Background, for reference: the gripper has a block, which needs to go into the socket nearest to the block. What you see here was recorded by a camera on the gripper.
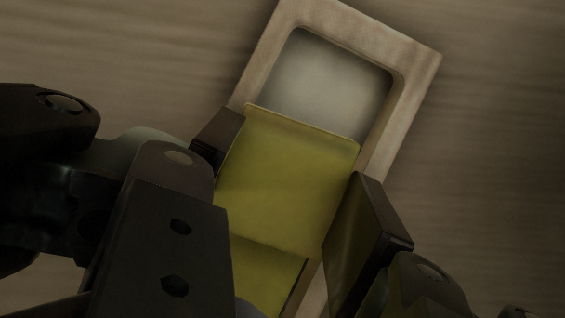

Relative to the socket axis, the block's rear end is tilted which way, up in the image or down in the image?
Up

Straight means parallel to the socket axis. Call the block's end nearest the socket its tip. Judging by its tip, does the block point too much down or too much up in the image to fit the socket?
down

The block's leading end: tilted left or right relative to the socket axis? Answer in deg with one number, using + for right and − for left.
+1

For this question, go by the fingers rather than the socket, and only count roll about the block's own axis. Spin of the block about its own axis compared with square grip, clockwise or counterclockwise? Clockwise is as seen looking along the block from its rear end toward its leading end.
Counterclockwise

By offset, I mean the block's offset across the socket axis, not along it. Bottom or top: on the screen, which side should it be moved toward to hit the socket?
top

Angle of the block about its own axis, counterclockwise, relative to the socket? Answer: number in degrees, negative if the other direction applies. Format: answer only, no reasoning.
+6

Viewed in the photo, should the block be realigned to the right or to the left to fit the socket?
Right
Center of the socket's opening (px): (325, 107)
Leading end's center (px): (280, 174)
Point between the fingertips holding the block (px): (284, 173)
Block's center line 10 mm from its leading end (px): (283, 182)
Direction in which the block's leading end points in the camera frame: [-0.11, 0.06, 0.99]
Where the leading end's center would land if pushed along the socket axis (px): (278, 165)
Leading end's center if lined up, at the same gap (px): (330, 112)
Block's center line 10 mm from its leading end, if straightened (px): (283, 185)
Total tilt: 5°
